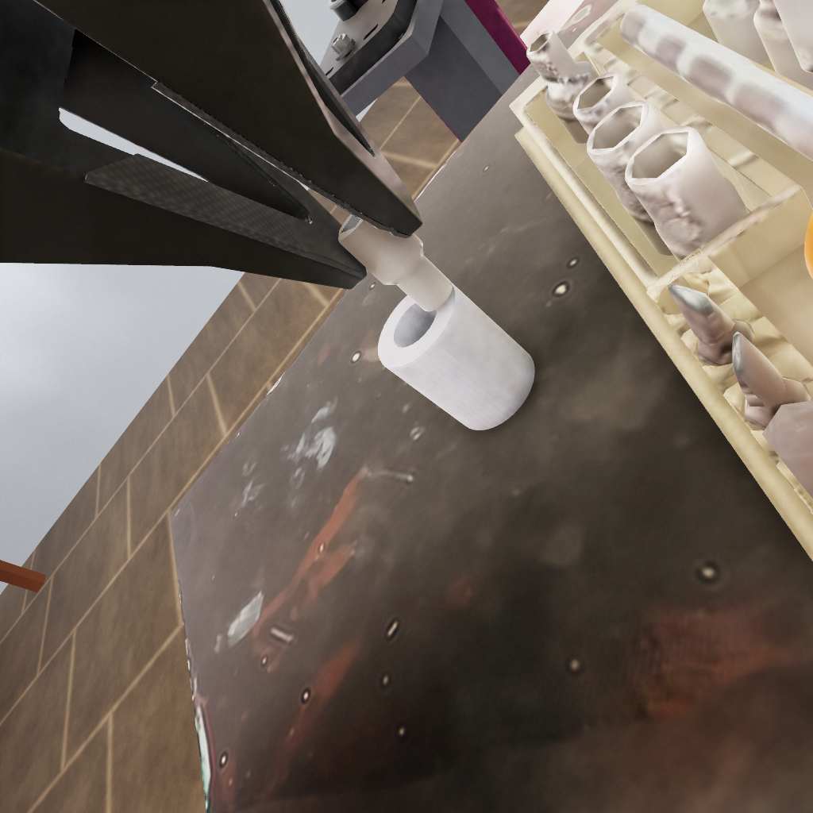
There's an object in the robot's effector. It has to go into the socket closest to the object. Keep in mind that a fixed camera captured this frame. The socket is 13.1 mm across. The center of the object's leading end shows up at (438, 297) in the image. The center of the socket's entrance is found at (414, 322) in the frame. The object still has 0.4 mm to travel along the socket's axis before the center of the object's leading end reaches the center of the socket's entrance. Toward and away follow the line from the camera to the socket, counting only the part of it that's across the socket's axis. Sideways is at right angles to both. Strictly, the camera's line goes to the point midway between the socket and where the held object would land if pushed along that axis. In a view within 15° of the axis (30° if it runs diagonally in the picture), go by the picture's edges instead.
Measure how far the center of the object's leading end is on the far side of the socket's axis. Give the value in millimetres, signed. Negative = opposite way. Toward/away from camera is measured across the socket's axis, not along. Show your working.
Leading end at (438, 297), socket at (414, 322)
Gap along the axis ≈ 0.4 mm
Pushed straight in, it lands at (439, 298)
Its miss has a component of 3.8 px towards the camera
Scale that way ≈ 2.25 px/mm
Offset = 3.8 / 2.25 = 1.7 mm
Final answer: -1.7

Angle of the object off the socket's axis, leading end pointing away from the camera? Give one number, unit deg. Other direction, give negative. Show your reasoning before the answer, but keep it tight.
Leading end at (438, 297)
20 mm back along its center line: (373, 235)
If it were straight, that would be at (373, 239)
The difference has a component of 3.9 px away from the camera
At about 1.89 px/mm, that's 3.9 / 1.89 = 2.1 mm
Its back end leans asin(2.1 / 20) = 6° that way, so its leading end points towards the camera
Final answer: -6

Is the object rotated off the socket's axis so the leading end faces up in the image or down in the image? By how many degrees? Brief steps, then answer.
Leading end at (438, 297)
20 mm back along its center line: (373, 235)
If it were straight, that would be at (373, 239)
The difference has a component of 3.5 px up in the image
At about 5.01 px/mm, that's 3.5 / 5.01 = 0.7 mm
Its back end leans asin(0.7 / 20) = 2° that way, so its leading end points down in the image
Final answer: 2° down

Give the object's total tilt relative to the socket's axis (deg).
6
